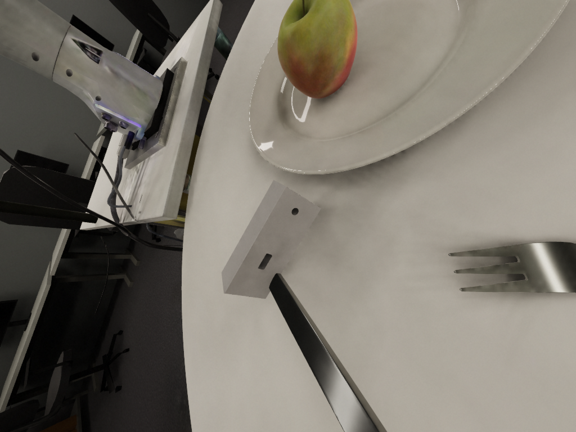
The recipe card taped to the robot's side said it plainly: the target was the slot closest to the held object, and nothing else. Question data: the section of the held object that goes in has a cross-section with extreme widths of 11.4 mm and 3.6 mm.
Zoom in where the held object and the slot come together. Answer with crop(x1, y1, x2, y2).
crop(220, 220, 350, 350)
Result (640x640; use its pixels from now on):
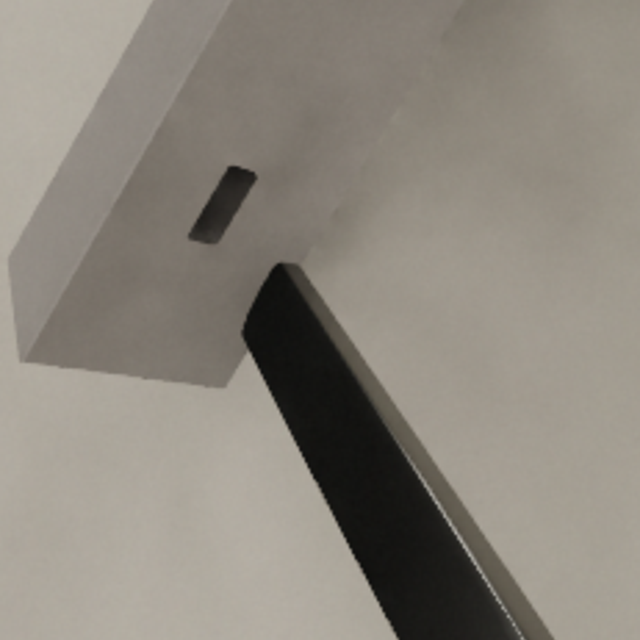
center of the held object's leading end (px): [267, 296]
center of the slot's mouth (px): [223, 206]
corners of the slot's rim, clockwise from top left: [229, 164], [259, 173], [216, 246], [185, 238]
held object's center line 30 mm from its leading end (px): [395, 504]
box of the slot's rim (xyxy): [185, 164, 259, 246]
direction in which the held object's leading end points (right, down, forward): [-0.47, -0.34, 0.82]
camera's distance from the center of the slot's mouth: 12.7 cm
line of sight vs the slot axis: 40°
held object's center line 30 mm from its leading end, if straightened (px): [377, 515]
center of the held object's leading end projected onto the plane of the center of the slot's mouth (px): [216, 193]

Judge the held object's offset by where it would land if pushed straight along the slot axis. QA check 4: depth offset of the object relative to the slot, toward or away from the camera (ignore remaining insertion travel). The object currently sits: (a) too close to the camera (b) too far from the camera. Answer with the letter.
a

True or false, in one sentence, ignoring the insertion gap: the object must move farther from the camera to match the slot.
True, it must move farther from the camera.

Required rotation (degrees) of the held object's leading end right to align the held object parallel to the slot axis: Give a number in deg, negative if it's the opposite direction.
4

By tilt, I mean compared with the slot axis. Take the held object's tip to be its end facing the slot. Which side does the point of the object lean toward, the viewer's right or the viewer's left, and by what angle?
The viewer's left, 4°
